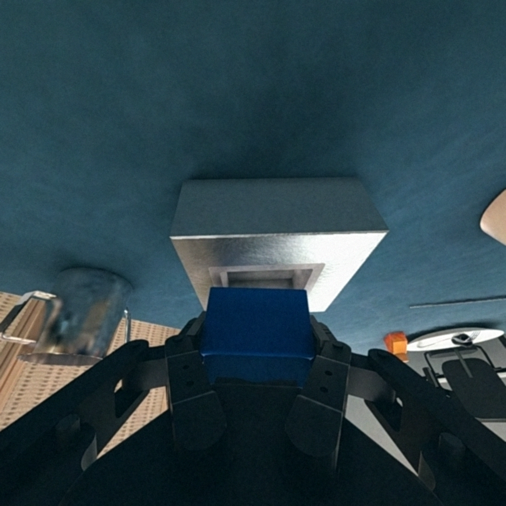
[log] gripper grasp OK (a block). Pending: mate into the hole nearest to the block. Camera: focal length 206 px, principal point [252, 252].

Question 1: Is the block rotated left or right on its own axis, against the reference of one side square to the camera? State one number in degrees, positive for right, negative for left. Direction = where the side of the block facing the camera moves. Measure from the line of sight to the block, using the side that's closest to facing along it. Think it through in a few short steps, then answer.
Across its leading end, its midline runs from [216, 304] to [298, 307]
Square to the camera, that would run from [216, 305] to [298, 307]
So it's rolled about 0°
Final answer: 0
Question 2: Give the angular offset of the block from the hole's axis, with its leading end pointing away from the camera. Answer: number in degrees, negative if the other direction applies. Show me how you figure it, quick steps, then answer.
If it were straight, the block would be seen about 68° from end-on
It's seen about 69° from end-on
Its back end leans 69 - 68 = 1° away from the camera, so its leading end points towards the camera
Final answer: -1
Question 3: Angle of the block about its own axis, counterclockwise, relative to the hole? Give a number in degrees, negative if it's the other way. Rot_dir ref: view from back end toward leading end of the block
1
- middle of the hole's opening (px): [264, 291]
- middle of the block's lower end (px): [257, 306]
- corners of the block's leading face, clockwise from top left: [209, 286], [307, 289], [292, 320], [221, 318]
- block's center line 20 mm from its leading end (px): [256, 333]
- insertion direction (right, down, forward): [-0.05, -0.80, 0.59]
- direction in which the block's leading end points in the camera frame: [0.03, -0.81, 0.58]
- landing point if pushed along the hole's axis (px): [256, 292]
